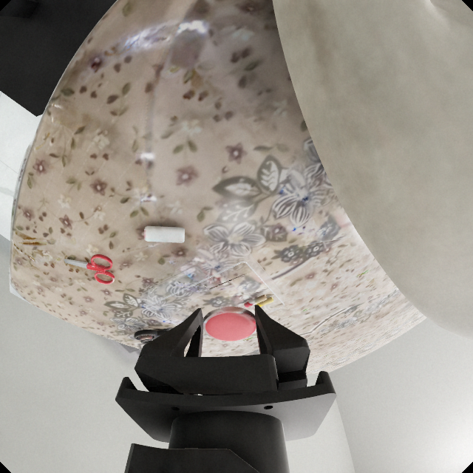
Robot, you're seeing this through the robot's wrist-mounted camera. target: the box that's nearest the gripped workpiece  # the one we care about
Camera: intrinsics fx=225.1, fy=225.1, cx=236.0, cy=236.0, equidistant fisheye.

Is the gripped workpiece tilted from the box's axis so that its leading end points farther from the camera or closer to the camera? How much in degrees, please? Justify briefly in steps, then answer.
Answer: Leading end at [229, 322]
10 mm back along its center line: [230, 332]
If it were straight, that would be at [231, 332]
The difference has a component of 0.7 px closer to the camera
At about 0.47 px/mm, that's 0.7 / 0.47 = 1.5 mm
Its back end leans asin(1.5 / 10) = 9° that way, so its leading end points farther from the camera
So: farther, 9°

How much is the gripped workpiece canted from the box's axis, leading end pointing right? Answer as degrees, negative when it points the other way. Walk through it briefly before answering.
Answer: Leading end at [229, 322]
10 mm back along its center line: [230, 332]
If it were straight, that would be at [231, 332]
The difference has a component of 0.9 px left
At about 1.18 px/mm, that's 0.9 / 1.18 = 0.8 mm
Its back end leans asin(0.8 / 10) = 5° that way, so its leading end points right
So: 5

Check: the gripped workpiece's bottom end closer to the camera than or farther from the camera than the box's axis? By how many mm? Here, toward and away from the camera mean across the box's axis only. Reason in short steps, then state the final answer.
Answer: Leading end at [229, 322], box at [217, 308]
Gap along the axis ≈ 15.4 mm
Pushed straight in, it lands at [227, 308]
Its miss has a component of 0.2 px farther from the camera
Scale that way ≈ 0.55 px/mm
Offset = 0.2 / 0.55 = 0.4 mm
So: farther, 0.4 mm

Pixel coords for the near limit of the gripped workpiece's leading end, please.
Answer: [228, 305]

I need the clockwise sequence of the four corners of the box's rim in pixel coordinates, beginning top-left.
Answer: [145, 307], [244, 261], [284, 305], [201, 337]

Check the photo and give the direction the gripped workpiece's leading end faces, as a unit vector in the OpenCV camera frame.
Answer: [-0.05, -0.53, 0.84]

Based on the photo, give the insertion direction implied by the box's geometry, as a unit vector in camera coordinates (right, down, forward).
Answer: [-0.13, -0.66, 0.74]
